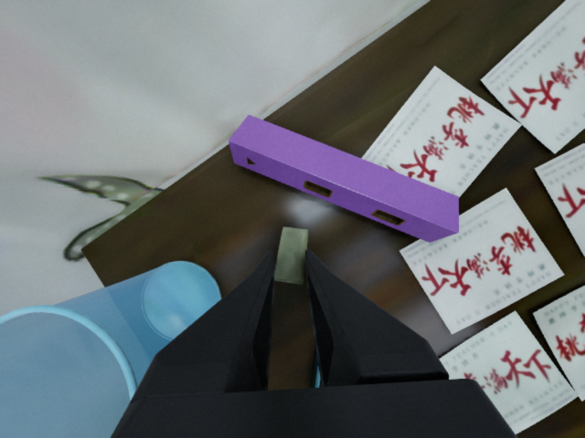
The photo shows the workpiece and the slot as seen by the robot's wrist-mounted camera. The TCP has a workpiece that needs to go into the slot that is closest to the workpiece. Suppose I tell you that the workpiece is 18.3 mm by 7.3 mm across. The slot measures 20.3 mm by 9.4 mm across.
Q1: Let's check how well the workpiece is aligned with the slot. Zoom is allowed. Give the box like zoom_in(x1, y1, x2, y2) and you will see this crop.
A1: zoom_in(230, 170, 370, 310)
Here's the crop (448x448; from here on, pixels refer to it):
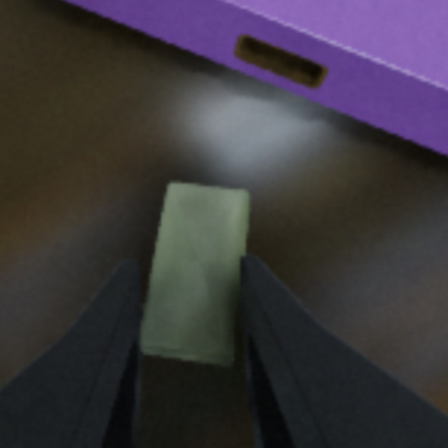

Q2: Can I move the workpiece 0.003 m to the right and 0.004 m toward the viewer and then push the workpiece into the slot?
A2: No. Swing the workpiece's rear end 13 degrees to the left and 7 degrees away from the viewer, pivoting on its leading end. Roll it 9 degrees clockwise, as seen from its rear end. Then make that move, and guide it straight in.

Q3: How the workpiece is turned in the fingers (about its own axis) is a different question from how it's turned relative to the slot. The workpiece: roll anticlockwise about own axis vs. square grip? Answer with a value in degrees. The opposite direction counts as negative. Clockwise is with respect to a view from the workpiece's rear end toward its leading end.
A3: 0

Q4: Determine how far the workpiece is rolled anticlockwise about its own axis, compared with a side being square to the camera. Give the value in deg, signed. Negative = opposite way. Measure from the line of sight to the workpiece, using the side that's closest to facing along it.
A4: +3
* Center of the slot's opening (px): (279, 62)
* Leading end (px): (209, 191)
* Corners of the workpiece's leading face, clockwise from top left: (167, 178), (251, 189), (249, 204), (169, 194)
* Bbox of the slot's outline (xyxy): [237, 35, 324, 87]
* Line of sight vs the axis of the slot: 54 degrees
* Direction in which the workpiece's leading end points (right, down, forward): [0.14, -0.85, 0.51]
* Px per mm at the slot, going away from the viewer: 2.5

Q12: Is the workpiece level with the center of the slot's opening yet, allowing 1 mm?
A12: No
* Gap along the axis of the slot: 0.037 m
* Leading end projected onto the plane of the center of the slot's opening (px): (262, 66)
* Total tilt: 15 degrees
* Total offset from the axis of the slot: 0.005 m
